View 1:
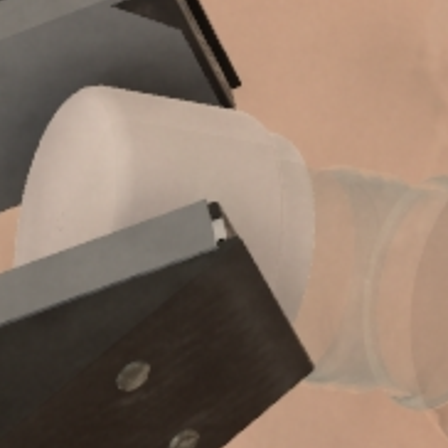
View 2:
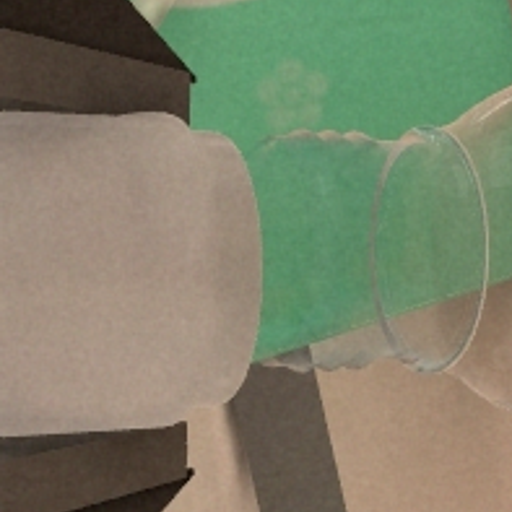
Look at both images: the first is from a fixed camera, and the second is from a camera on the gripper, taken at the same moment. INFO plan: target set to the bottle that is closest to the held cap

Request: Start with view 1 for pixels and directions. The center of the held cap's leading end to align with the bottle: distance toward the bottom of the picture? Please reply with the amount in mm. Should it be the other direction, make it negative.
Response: 1.1
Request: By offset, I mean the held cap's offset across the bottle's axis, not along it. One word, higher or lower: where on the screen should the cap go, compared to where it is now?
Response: lower
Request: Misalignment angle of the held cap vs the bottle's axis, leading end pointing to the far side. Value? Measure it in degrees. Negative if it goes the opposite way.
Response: 0
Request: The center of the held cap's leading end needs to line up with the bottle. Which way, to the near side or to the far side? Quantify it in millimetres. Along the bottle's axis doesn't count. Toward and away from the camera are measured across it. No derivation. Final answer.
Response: 1.5 mm to the near side
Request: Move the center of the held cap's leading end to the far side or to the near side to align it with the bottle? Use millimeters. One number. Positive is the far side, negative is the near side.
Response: -1.5
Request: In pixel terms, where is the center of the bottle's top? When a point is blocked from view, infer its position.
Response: (314, 274)
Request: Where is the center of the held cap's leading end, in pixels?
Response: (254, 255)
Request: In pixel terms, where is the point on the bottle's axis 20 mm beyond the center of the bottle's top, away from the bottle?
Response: (162, 249)
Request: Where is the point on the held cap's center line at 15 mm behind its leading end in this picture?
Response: (138, 235)
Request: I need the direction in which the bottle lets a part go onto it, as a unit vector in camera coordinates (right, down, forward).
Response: [0.89, 0.14, 0.44]
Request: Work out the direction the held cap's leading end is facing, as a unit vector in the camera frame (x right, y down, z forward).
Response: [0.88, 0.15, 0.44]
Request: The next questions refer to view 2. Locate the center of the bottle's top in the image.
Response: (286, 250)
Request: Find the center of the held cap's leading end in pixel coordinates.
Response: (216, 268)
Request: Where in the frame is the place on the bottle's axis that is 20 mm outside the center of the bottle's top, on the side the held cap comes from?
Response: (87, 252)
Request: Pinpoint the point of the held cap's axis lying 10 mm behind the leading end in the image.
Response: (113, 270)
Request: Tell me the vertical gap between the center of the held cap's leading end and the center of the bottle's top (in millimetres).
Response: 7.6
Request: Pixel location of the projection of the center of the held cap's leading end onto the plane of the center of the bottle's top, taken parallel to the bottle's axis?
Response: (287, 267)
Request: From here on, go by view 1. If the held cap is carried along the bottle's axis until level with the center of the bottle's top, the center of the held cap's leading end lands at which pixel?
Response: (310, 264)
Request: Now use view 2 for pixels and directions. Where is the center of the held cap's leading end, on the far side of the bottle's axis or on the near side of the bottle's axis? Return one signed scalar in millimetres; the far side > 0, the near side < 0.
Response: -0.4
